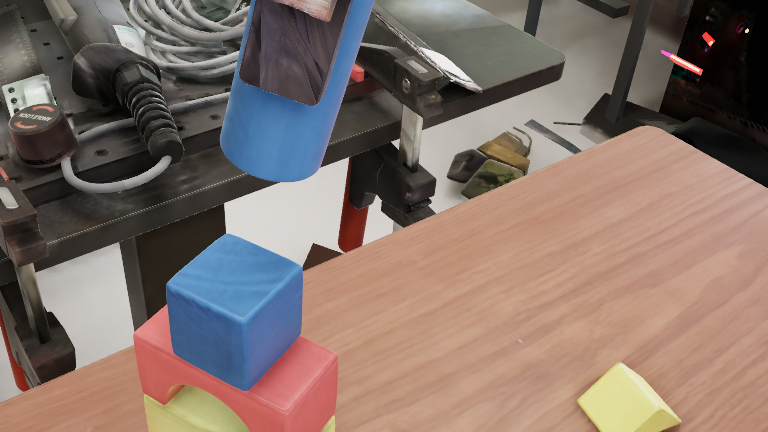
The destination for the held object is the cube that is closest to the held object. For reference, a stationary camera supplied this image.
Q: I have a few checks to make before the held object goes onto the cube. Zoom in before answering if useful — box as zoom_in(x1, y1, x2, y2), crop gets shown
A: zoom_in(80, 50, 420, 390)
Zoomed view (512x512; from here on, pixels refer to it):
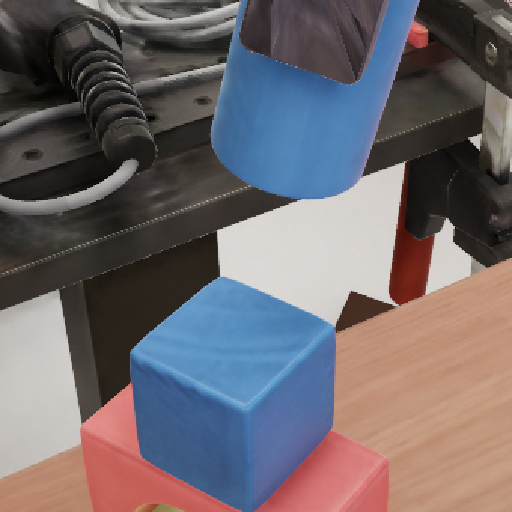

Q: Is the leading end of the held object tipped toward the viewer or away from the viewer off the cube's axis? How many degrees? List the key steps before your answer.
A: If it were straight, the held object would be seen about 57° from end-on
It's seen about 55° from end-on
Its top leans 57 - 55 = 2° toward the viewer, so its leading end points away from the viewer
So: Away, 2°

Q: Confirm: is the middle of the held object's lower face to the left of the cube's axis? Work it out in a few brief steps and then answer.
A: Leading end at (287, 152), cube at (233, 335)
Gap along the axis ≈ 30.8 mm
Pushed straight on, it lands at (289, 276)
Its miss has a component of 57.5 px to the right
Scale that way ≈ 5.04 px/mm
Offset = 57.5 / 5.04 = 11.4 mm
So: No

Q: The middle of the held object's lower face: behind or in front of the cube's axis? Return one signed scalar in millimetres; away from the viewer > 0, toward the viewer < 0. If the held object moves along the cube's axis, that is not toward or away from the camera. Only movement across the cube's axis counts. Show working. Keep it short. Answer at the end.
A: Leading end at (287, 152), cube at (233, 335)
Gap along the axis ≈ 30.8 mm
Pushed straight on, it lands at (289, 276)
Its miss has a component of 56.8 px away from the viewer
Scale that way ≈ 3.21 px/mm
Offset = 56.8 / 3.21 = 17.7 mm
So: 17.7

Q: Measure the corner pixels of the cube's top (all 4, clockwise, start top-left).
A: (122, 350), (220, 269), (339, 321), (248, 411)

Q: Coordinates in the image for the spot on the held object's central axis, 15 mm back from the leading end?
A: (304, 87)

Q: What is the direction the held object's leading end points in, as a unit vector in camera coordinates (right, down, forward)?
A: [-0.29, 0.75, 0.60]

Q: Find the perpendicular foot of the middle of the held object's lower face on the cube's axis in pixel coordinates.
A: (227, 207)

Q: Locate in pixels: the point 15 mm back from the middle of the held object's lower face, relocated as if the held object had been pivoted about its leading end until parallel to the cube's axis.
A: (286, 84)
